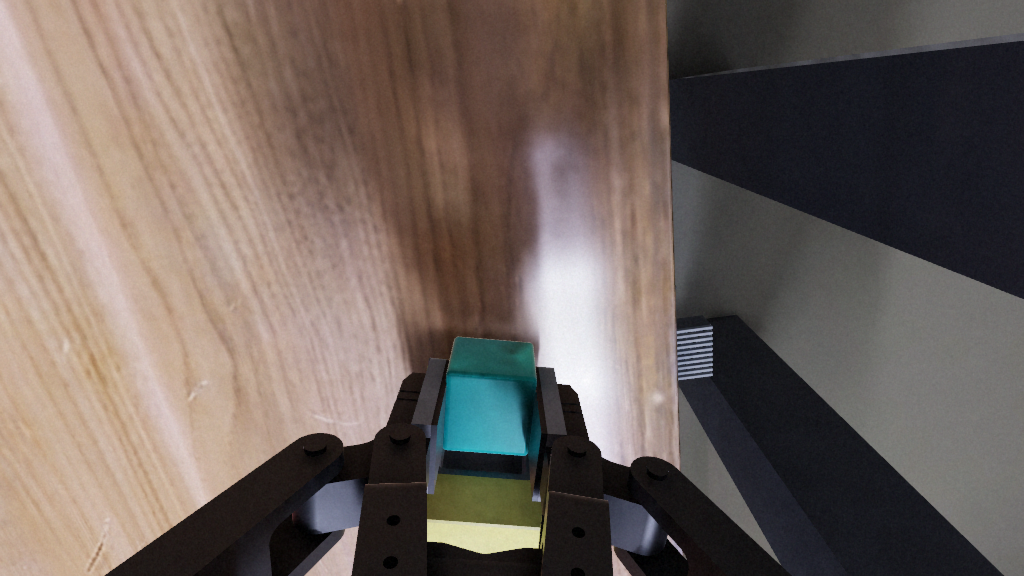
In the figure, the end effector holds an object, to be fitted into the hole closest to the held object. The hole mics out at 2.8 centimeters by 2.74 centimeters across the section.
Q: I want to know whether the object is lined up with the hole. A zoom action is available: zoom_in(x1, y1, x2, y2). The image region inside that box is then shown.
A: zoom_in(330, 320, 580, 570)
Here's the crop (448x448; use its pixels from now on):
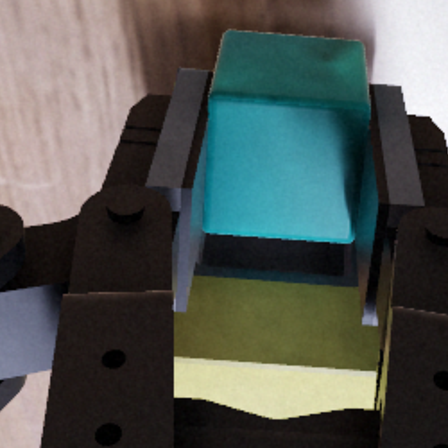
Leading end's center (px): [280, 196]
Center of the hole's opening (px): [278, 204]
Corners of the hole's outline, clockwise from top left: [213, 138], [353, 150], [351, 277], [193, 264]
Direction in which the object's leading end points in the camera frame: [-0.09, 0.94, 0.33]
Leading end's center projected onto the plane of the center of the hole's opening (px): [278, 217]
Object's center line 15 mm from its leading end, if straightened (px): [285, 146]
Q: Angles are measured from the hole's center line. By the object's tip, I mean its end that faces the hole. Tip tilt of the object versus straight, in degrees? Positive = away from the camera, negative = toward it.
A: -21.6°
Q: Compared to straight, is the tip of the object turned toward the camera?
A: Yes
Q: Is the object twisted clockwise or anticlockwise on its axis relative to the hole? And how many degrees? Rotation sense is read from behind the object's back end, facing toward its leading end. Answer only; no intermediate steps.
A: 0.4 degrees anticlockwise
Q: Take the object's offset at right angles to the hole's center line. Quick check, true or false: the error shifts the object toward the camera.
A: True
